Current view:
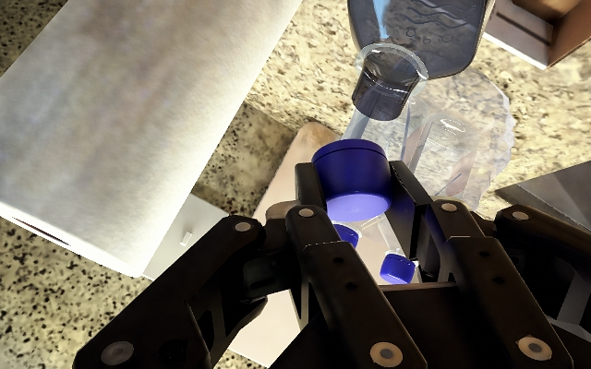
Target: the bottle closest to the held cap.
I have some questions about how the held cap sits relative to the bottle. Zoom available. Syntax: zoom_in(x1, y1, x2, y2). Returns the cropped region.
zoom_in(260, 50, 470, 260)
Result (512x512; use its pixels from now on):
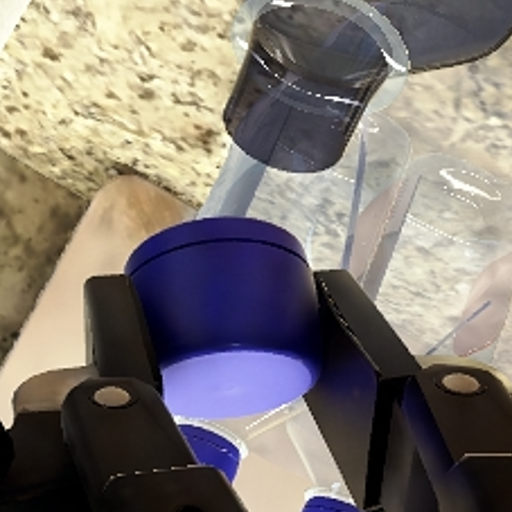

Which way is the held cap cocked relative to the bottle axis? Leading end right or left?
left

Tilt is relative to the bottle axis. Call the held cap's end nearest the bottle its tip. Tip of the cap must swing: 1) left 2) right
2

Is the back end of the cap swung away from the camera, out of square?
No

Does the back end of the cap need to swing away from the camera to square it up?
Yes

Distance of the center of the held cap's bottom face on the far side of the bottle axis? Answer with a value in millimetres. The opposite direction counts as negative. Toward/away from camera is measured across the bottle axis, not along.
-5.7
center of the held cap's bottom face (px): [213, 263]
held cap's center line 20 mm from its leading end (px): [226, 376]
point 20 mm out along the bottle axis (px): [242, 224]
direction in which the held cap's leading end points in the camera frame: [-0.04, -0.89, 0.46]
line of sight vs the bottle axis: 55.2°
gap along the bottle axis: 32.0 mm
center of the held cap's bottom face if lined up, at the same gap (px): [217, 282]
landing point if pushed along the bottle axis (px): [281, 111]
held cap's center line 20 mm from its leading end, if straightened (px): [166, 369]
